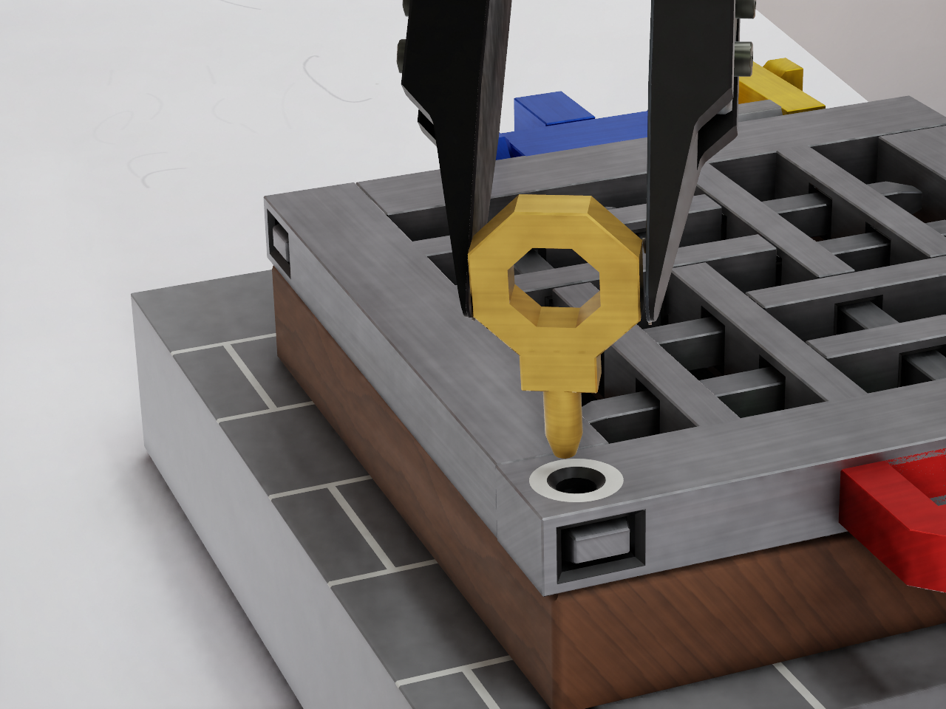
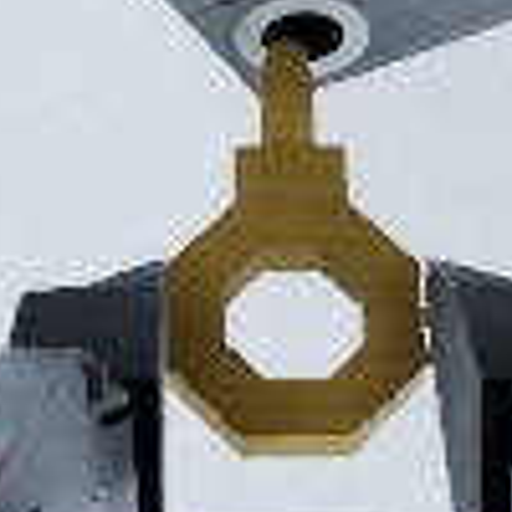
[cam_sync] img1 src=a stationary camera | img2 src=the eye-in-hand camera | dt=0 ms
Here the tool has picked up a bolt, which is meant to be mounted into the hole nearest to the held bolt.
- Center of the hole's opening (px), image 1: (576, 480)
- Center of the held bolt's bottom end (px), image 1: (565, 453)
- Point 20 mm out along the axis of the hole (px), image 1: (575, 366)
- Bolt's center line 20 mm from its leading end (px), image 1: (559, 347)
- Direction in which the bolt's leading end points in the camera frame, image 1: [0.06, 0.84, 0.53]
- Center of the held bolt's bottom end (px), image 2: (285, 46)
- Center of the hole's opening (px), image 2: (302, 37)
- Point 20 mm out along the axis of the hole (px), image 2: (311, 186)
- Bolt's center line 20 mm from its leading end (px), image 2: (290, 212)
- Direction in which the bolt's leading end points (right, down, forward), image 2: [-0.01, -0.82, 0.57]
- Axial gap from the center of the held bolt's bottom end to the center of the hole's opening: 3.3 mm
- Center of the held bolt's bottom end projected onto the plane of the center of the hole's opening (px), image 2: (284, 22)
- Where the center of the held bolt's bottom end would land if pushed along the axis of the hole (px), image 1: (565, 471)

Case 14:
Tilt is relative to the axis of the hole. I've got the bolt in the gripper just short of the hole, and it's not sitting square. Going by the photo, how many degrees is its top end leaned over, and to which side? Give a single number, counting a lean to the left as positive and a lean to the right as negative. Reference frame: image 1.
2°

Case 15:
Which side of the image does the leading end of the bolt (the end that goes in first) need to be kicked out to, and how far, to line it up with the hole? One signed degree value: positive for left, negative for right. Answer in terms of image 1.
2°

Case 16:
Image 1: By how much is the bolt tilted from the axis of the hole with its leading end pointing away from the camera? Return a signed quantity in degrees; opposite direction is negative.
8

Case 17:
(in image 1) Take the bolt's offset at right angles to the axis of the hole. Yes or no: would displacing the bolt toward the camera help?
Yes

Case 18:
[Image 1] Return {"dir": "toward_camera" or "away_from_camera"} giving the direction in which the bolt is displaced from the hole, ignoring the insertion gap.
{"dir": "away_from_camera"}
